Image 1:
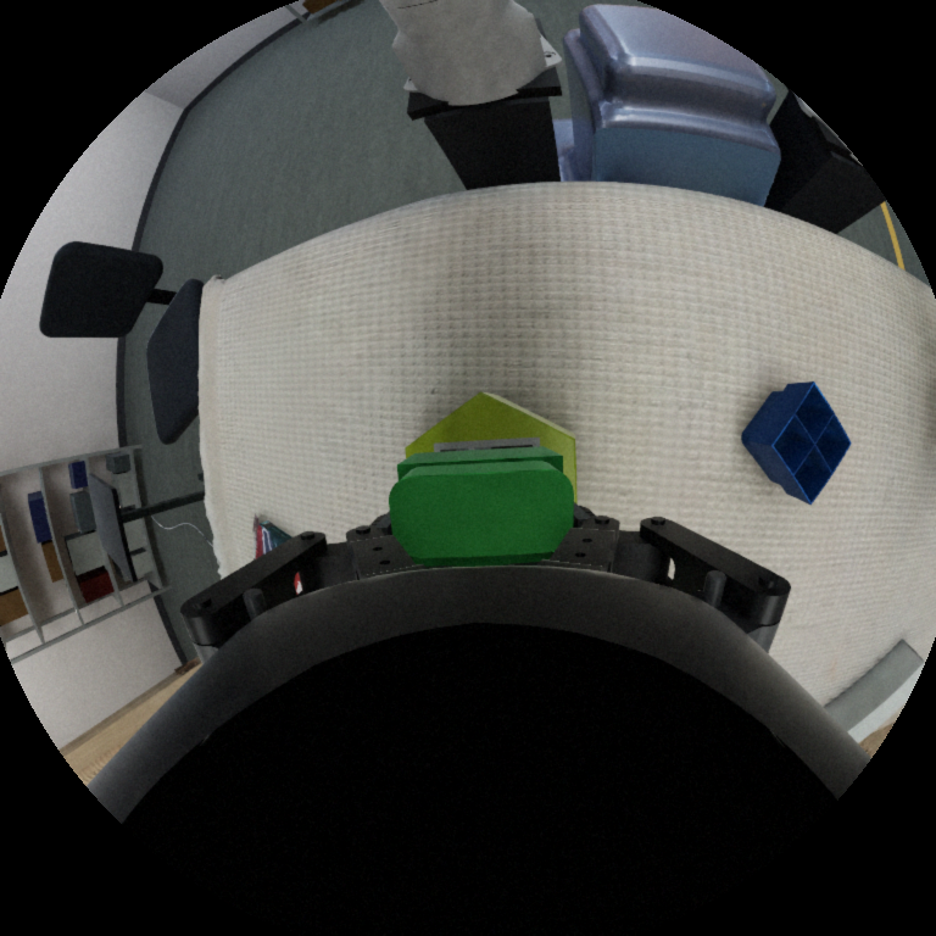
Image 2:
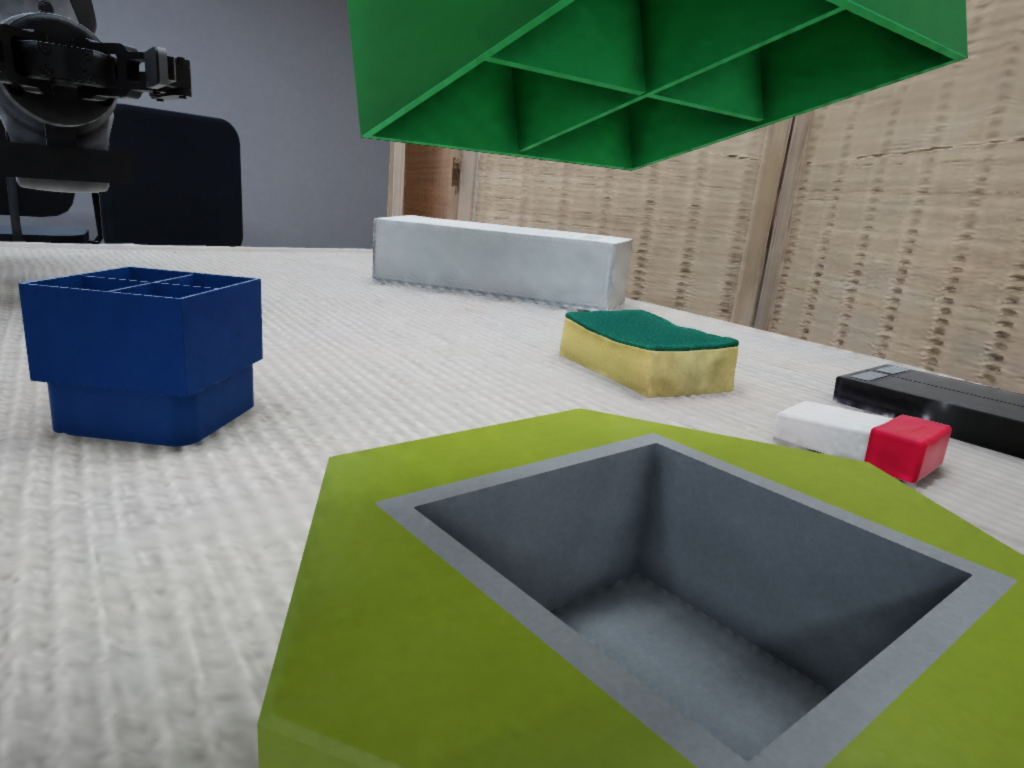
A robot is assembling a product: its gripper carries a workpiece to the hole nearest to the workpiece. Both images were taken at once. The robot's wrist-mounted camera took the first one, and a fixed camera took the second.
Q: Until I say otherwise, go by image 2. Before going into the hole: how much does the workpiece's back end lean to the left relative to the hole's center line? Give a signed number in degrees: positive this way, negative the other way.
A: 12
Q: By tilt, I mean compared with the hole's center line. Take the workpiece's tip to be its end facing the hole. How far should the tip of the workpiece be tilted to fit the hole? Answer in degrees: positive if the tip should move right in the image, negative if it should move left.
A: -12°
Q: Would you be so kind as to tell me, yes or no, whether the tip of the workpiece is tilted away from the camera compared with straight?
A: No
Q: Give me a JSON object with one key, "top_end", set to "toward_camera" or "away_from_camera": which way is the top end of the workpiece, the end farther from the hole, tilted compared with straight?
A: {"top_end": "away_from_camera"}
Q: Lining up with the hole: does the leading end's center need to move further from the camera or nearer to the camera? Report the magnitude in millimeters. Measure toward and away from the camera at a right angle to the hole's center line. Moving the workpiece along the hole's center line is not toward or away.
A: 3.2 mm nearer
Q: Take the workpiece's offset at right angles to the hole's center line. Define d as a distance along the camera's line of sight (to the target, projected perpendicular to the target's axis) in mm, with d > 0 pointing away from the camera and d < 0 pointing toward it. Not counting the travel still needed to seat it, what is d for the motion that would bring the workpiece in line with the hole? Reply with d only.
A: -3.2
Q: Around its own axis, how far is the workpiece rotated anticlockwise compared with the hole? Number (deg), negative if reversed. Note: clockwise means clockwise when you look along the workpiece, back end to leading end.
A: -1
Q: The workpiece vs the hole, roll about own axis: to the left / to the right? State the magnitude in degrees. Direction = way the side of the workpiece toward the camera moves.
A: 1° left
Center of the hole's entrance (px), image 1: (488, 493)
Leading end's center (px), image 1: (482, 512)
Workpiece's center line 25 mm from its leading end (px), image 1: (483, 529)
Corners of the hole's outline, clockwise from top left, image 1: (440, 449), (532, 444), (536, 538), (448, 536)
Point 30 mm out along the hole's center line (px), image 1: (476, 505)
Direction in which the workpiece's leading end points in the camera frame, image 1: [0.03, -0.16, 0.99]
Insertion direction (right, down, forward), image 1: [0.29, -0.16, 0.94]
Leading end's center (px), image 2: (645, 100)
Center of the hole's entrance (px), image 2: (683, 539)
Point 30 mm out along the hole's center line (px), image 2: (712, 366)
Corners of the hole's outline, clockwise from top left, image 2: (412, 507), (656, 442), (973, 574), (747, 763)
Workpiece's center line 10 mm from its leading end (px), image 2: (641, 30)
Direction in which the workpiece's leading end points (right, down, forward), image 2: [0.08, 0.99, 0.07]
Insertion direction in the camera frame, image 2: [-0.08, 0.96, 0.28]
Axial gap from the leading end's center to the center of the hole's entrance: 67.9 mm
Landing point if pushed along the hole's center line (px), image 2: (594, 515)
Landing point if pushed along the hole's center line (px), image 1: (507, 484)
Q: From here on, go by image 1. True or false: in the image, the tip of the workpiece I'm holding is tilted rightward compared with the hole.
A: False
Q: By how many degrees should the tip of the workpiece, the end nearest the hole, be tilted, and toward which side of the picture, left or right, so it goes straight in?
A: 15° to the right
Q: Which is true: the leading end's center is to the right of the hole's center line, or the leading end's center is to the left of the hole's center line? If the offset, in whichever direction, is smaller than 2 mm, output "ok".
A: Right
